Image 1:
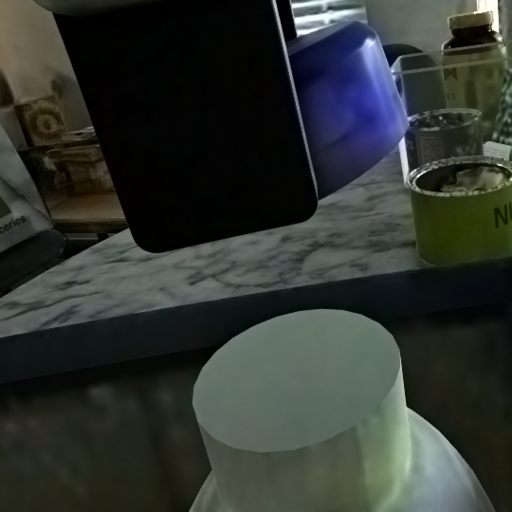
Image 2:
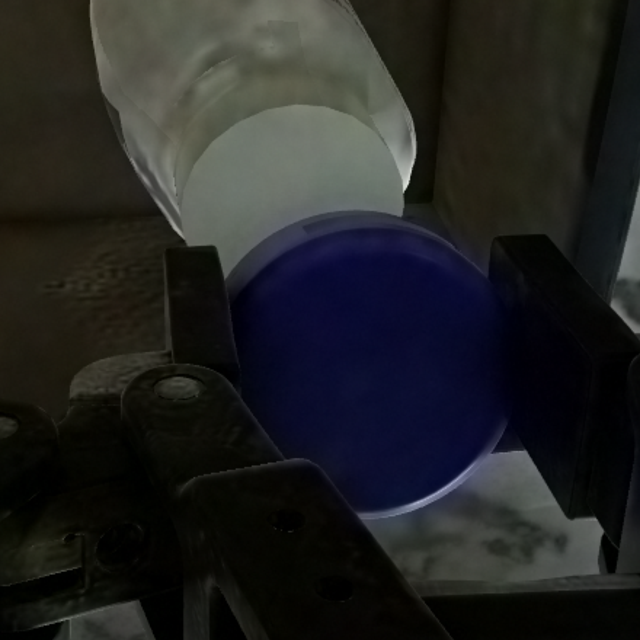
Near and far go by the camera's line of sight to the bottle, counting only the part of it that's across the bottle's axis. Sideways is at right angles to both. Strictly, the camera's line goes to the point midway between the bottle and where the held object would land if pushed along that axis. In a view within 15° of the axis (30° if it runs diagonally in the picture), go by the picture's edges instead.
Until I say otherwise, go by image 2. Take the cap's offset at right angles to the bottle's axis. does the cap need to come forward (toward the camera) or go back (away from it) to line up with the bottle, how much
forward, 6 mm
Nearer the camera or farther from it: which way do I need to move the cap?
Nearer the camera.
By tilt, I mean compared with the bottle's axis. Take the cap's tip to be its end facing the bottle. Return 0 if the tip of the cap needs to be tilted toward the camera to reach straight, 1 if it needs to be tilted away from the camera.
0
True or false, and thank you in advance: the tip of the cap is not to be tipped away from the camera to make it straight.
True
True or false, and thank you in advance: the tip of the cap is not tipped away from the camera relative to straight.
False
